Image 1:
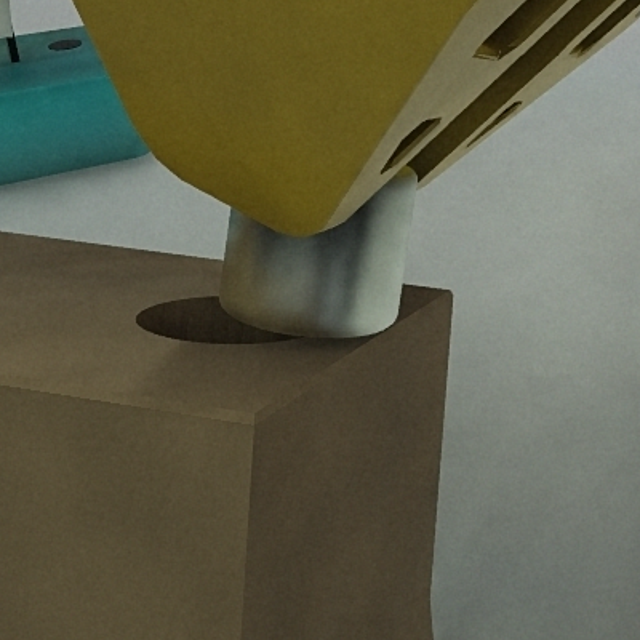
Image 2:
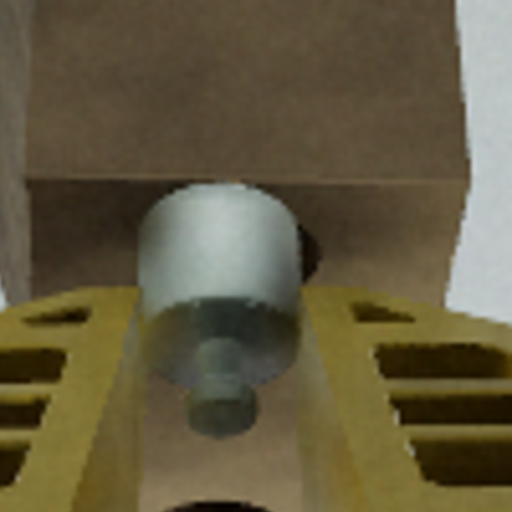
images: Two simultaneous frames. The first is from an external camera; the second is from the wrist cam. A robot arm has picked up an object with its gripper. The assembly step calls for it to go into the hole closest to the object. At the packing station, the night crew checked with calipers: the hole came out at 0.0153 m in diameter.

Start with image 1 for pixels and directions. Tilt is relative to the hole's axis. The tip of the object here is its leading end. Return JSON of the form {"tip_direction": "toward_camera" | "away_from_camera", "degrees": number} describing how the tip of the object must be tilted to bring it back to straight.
{"tip_direction": "toward_camera", "degrees": 2}

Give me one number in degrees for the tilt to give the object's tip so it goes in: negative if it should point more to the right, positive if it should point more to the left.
-4°

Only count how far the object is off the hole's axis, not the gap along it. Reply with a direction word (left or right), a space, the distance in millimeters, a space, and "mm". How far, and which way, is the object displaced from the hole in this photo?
right 5.8 mm

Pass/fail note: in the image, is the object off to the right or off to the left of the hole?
Off to the right

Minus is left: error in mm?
5.8 mm
